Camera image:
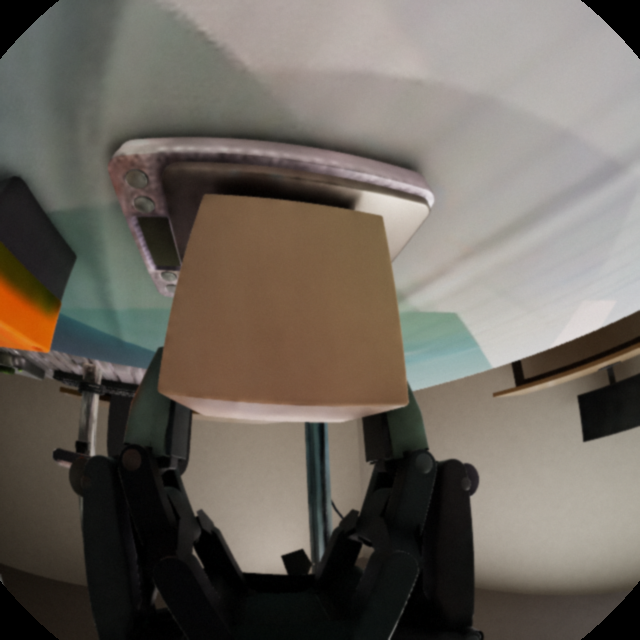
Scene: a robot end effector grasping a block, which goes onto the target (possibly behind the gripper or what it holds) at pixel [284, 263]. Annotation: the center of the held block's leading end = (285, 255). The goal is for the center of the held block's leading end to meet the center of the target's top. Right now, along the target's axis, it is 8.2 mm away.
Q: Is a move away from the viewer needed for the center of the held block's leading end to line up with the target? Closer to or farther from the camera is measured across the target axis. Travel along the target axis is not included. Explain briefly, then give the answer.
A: Leading end at (285, 255), target at (284, 263)
Gap along the axis ≈ 8.2 mm
Pushed straight on, it lands at (285, 239)
Its miss has a component of 23.4 px toward the viewer
Scale that way ≈ 1.37 px/mm
Offset = 23.4 / 1.37 = 17.1 mm
Answer: Yes
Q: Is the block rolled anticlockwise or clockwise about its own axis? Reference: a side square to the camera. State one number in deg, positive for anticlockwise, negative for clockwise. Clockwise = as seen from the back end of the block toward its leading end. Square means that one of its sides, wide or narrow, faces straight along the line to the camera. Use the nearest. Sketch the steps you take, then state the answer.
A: Across its leading end, its midline runs from (211, 249) to (356, 263)
Square to the camera, that would run from (212, 252) to (357, 260)
So it's rolled about 4° clockwise
Answer: -4
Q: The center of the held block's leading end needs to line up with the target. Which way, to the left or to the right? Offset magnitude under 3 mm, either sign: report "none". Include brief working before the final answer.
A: Leading end at (285, 255), target at (284, 263)
Gap along the axis ≈ 8.2 mm
Pushed straight on, it lands at (285, 239)
Its miss has a component of 0.2 px to the right
Scale that way ≈ 2.28 px/mm
Offset = 0.2 / 2.28 = 0.1 mm
Answer: none
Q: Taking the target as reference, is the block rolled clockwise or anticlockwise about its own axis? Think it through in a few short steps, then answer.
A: Across its leading end, its midline runs from (211, 249) to (356, 263)
Matched to the target, that would run from (211, 248) to (355, 264)
So it's rolled about 2° anticlockwise
Answer: Anticlockwise
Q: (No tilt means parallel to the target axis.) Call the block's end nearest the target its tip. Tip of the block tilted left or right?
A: Right
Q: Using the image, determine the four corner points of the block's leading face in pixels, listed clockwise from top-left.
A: (203, 192), (384, 214), (337, 297), (218, 287)
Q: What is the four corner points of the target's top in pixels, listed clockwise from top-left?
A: (155, 168), (437, 207), (351, 314), (193, 304)
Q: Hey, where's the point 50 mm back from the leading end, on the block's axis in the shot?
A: (279, 382)
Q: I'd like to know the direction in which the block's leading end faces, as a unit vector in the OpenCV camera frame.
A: [-0.01, -0.92, 0.40]
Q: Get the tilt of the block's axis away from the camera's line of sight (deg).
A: 54 degrees
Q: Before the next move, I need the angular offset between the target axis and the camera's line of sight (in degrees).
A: 55 degrees
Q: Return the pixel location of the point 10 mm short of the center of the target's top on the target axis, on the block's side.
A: (284, 281)
